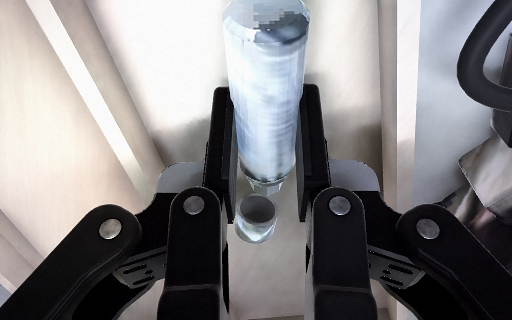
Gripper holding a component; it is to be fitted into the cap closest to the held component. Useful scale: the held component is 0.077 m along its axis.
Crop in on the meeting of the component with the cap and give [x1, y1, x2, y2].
[170, 80, 370, 280]
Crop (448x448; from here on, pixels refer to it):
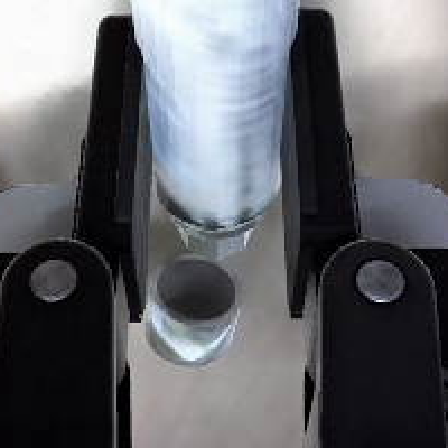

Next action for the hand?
Swing the component's back end 7° right and 13° to the far side, pivoting on its leading end. Shift the component 1 mm left and 4 mm to the near side. Then guide it straight in.
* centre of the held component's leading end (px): [215, 227]
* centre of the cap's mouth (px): [196, 289]
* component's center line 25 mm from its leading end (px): [215, 140]
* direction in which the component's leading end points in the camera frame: [0.02, 0.59, 0.81]
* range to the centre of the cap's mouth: 16.3 cm

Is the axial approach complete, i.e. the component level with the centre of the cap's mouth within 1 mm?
no
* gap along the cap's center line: 13 mm
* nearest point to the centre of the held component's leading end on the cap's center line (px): [206, 240]
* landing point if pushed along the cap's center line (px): [205, 276]
